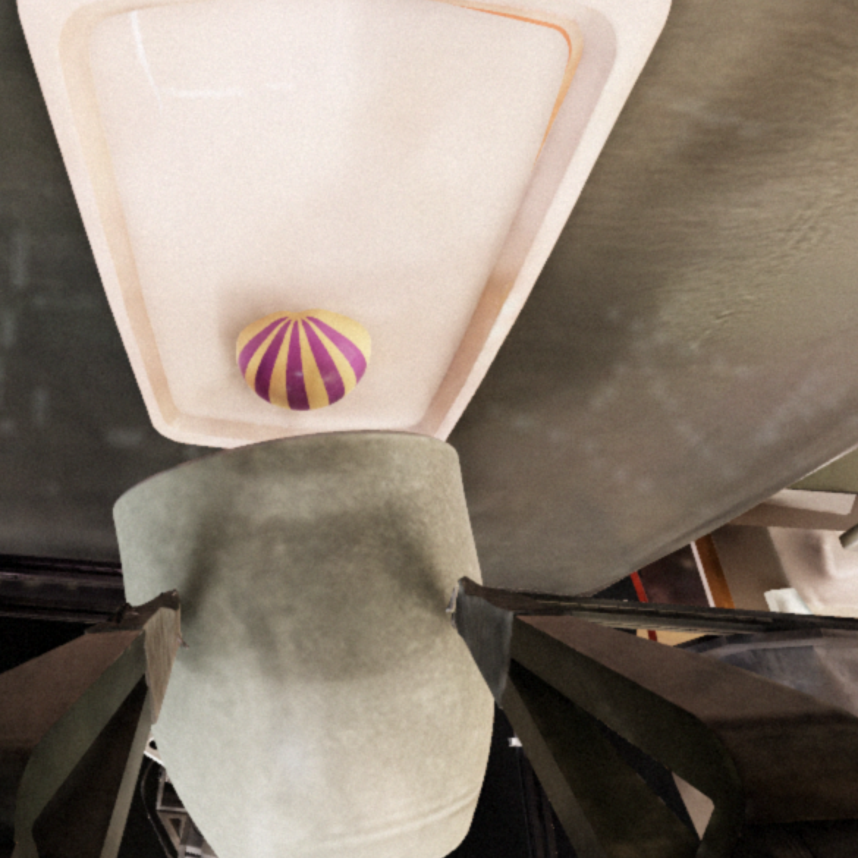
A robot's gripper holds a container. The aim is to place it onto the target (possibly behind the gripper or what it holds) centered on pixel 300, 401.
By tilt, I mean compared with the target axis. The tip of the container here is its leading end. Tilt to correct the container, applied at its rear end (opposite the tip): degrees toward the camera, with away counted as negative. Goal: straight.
12°
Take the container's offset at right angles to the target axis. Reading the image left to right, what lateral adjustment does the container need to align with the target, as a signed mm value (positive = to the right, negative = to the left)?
+3.6 mm
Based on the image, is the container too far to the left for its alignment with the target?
Yes
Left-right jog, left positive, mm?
-3.6 mm
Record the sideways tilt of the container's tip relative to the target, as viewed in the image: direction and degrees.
Left, 13°
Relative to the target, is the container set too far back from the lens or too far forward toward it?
Too far back from the lens, 2.9 mm.
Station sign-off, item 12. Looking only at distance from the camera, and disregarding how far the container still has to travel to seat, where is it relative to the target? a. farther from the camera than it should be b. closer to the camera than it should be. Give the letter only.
a
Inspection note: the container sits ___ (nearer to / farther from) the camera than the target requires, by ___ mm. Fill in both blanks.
Farther from, 2.9 mm
